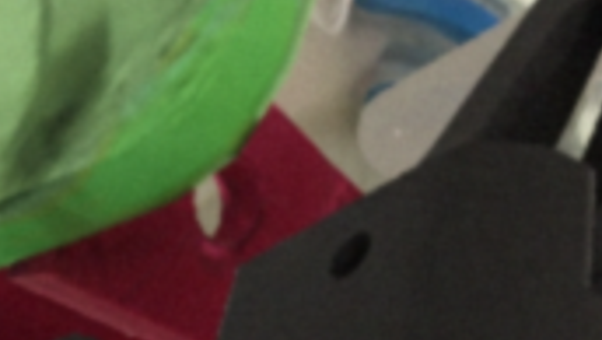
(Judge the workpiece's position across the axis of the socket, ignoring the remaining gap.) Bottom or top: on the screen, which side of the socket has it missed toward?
top
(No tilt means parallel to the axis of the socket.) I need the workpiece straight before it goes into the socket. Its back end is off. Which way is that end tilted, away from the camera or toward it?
Away from the camera.
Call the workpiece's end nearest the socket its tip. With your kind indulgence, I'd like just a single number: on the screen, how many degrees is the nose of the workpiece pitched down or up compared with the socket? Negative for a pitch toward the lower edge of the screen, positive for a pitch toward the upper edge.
-17°
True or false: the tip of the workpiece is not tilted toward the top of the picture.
True
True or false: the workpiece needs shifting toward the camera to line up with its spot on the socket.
False
